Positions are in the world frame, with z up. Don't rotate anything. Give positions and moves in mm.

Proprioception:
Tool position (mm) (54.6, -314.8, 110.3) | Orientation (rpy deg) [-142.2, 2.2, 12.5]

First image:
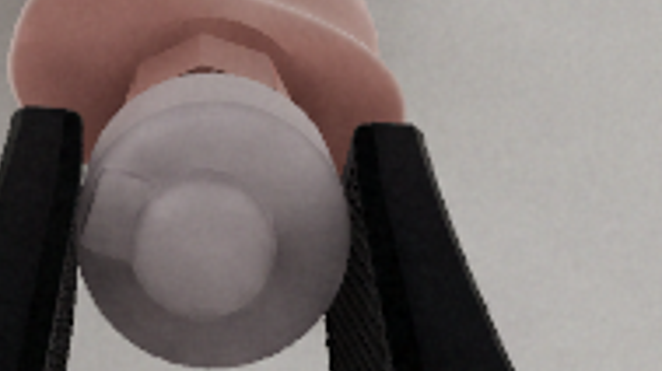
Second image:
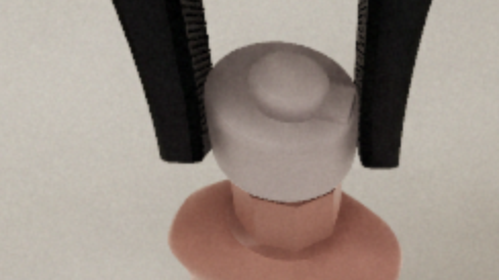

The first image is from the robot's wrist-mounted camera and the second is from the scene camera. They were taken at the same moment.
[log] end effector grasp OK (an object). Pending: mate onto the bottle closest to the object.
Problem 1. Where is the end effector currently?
(54.6, -314.8, 110.3)
